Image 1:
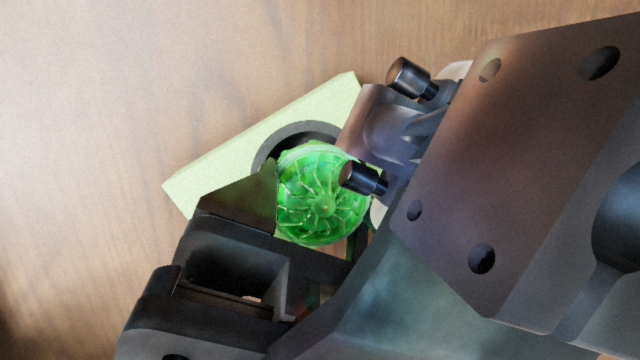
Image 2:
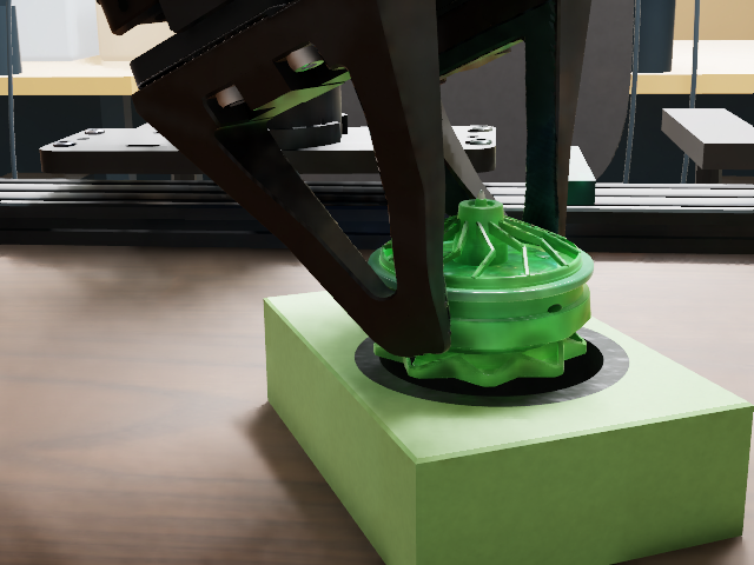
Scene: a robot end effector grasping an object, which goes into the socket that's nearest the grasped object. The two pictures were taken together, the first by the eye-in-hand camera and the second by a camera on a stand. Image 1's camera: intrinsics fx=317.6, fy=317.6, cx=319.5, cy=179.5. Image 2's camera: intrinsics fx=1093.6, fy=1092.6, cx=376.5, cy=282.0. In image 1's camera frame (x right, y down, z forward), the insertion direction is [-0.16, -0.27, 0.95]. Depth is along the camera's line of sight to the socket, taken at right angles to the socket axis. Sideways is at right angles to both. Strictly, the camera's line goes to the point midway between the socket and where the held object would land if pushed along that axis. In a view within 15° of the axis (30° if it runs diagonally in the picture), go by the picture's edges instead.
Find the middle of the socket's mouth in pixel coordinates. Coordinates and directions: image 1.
(310, 179)
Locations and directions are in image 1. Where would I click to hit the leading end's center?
(313, 185)
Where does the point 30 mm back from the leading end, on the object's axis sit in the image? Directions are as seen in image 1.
(323, 203)
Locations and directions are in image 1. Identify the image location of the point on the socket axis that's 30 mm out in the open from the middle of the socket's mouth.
(318, 197)
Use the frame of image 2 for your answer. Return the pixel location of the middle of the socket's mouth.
(490, 354)
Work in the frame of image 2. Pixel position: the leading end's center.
(478, 347)
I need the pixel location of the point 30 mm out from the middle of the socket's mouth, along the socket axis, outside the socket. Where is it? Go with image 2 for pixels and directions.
(492, 230)
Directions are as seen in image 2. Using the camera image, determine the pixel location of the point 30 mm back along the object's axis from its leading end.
(480, 222)
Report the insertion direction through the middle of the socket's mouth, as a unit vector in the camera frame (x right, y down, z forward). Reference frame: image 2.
[0.01, 0.96, 0.28]
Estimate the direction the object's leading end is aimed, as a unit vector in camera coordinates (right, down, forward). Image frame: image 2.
[0.01, 0.96, 0.30]
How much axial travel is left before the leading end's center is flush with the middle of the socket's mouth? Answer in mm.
2.1 mm
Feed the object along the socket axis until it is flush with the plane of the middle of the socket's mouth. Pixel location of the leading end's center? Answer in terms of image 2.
(478, 355)
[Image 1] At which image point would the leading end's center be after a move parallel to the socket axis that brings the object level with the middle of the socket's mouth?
(312, 184)
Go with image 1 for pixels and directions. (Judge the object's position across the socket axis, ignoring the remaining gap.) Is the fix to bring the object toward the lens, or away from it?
Toward the lens, 3.0 mm.
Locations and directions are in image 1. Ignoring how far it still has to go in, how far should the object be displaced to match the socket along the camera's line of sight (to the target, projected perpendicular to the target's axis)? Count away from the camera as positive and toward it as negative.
-3.0 mm
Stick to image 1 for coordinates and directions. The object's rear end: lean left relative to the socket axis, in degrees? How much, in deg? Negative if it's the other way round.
-1
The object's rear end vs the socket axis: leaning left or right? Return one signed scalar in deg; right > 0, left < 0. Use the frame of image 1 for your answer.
+1
